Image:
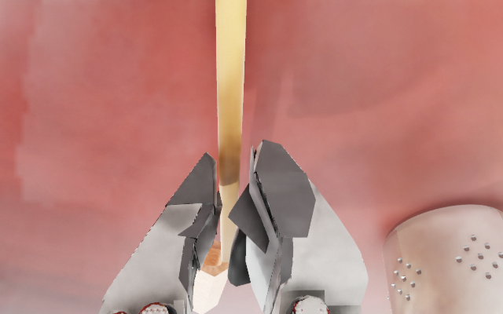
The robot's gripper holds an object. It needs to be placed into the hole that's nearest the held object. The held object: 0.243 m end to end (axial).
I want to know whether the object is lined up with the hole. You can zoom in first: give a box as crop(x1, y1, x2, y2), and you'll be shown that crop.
crop(180, 190, 280, 290)
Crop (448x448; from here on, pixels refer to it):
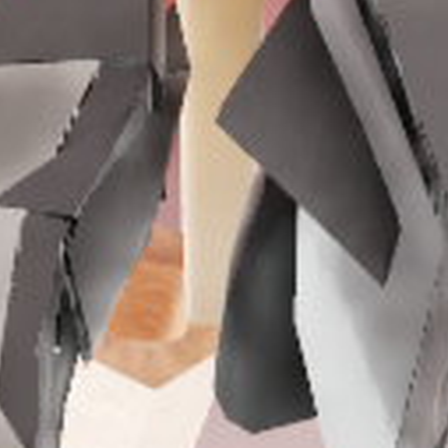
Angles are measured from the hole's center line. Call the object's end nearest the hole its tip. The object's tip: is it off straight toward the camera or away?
Away, by 8.0°.
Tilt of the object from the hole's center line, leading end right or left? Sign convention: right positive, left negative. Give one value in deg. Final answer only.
+6.5
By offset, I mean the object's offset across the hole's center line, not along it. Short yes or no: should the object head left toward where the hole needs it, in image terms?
Yes
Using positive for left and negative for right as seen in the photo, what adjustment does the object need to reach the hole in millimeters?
+6 mm
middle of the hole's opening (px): [147, 301]
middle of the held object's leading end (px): [218, 296]
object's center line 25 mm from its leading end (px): [219, 202]
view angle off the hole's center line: 25.6°
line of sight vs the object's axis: 19.1°
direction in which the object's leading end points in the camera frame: [-0.04, 0.51, 0.86]
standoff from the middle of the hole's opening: 3 mm
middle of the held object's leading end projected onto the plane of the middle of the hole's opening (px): [213, 308]
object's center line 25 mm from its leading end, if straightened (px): [260, 177]
